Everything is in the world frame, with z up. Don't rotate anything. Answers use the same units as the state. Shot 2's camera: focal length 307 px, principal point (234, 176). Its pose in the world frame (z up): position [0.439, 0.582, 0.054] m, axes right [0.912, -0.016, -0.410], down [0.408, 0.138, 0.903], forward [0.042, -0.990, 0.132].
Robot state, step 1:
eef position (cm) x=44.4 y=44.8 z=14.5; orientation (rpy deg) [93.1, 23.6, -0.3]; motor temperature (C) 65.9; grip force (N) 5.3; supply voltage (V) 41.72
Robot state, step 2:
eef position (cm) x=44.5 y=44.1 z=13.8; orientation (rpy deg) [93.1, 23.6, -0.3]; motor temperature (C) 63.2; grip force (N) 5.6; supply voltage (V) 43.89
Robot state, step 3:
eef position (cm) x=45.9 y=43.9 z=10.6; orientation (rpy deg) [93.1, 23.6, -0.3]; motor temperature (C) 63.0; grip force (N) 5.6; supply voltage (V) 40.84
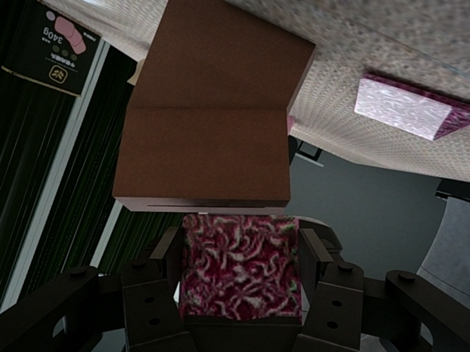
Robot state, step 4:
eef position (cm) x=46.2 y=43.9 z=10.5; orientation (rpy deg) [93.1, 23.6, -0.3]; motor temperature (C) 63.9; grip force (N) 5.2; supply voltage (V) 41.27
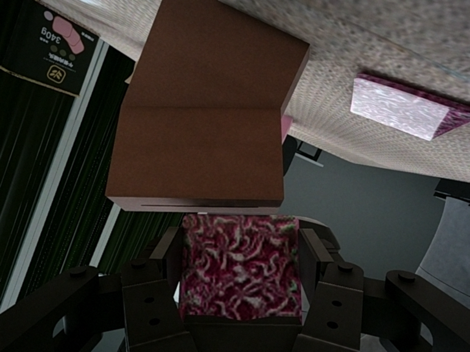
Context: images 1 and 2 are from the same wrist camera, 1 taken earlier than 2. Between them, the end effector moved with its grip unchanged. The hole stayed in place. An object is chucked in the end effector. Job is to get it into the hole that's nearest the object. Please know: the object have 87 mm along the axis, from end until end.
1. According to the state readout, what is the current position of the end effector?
x=46.2 y=43.9 z=10.5
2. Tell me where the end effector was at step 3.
x=45.9 y=43.9 z=10.6
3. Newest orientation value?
[93.1, 23.6, -0.3]
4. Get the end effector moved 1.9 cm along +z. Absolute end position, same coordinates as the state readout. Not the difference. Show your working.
Now at x=46.2 y=43.9 z=10.5
Move by x=0.0 y=0.0 z=1.9
x: 46.2 + 0.0 = 46.2
y: 43.9 + 0.0 = 43.9
z: 10.5 + 1.9 = 12.4
=> x=46.2 y=43.9 z=12.4
